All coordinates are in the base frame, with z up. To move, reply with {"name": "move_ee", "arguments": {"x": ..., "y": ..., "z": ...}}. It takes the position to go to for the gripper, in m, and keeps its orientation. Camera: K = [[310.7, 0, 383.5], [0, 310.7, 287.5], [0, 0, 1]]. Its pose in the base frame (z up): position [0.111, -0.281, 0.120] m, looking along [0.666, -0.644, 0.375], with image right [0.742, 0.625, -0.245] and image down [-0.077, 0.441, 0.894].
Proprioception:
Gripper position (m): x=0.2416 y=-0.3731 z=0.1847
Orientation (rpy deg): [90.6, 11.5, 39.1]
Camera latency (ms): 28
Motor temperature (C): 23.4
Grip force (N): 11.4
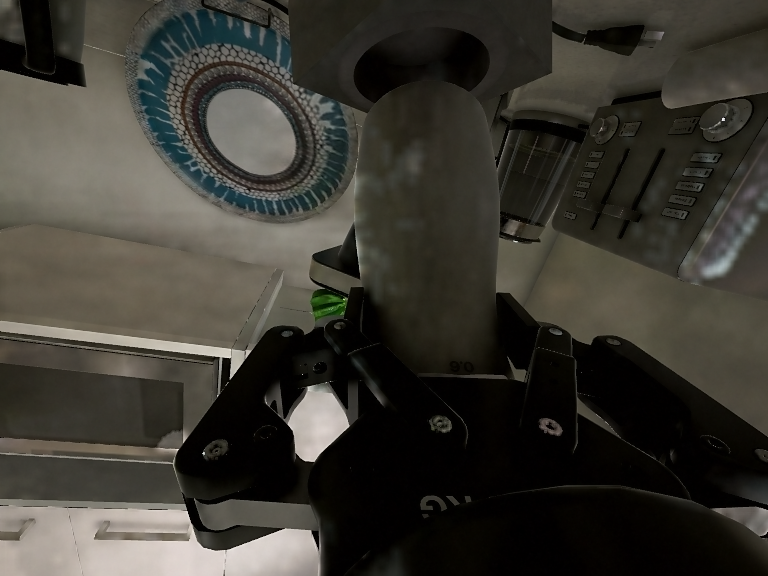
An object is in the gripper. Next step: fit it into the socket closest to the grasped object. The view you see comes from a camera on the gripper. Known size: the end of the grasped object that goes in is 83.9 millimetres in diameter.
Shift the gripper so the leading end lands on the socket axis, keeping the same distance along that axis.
{"name": "move_ee", "arguments": {"x": 0.2409, "y": -0.3733, "z": 0.1848}}
